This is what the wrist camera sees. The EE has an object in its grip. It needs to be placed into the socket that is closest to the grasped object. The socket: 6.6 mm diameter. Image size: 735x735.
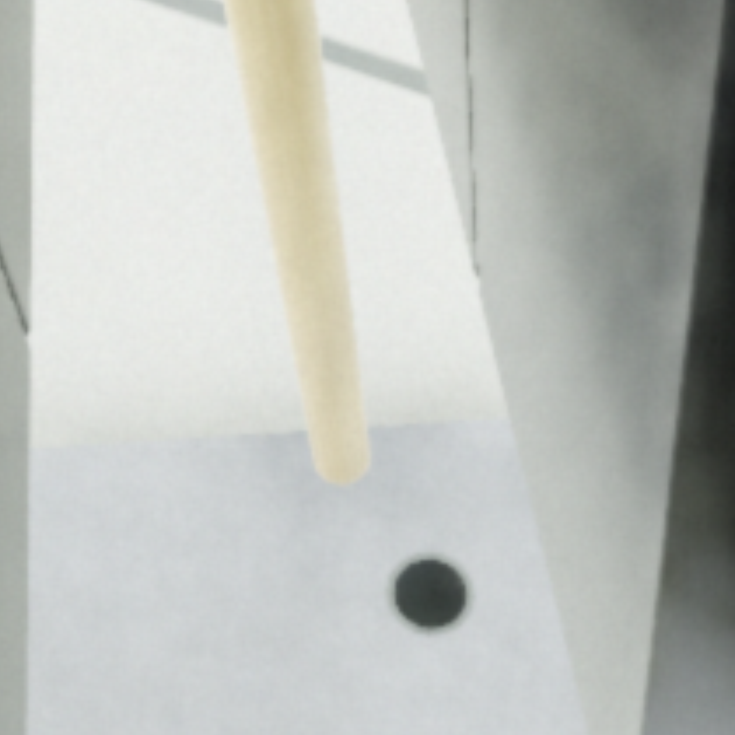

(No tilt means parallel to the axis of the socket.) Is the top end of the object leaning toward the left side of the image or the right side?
Left side
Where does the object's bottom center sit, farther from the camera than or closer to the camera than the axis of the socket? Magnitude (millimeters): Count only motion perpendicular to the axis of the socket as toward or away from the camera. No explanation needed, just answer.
6 mm farther
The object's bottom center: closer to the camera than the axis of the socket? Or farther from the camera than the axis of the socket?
Farther
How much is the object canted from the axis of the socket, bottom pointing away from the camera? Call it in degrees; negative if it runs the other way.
+6.5
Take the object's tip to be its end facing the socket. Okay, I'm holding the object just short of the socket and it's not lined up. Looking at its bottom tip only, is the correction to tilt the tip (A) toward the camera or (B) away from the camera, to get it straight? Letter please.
A
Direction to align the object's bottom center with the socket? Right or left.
Right
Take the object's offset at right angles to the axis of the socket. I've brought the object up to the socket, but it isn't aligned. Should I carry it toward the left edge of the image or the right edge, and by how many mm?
The right edge, 11 mm
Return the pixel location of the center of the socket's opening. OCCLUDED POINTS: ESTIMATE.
(430, 593)
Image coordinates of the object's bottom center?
(342, 460)
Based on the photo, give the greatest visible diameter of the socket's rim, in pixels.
74
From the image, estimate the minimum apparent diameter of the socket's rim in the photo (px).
68
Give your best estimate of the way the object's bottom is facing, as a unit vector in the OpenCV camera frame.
[0.06, 0.27, 0.96]
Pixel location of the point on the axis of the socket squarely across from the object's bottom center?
(443, 552)
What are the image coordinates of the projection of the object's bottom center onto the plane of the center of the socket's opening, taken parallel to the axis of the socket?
(332, 504)
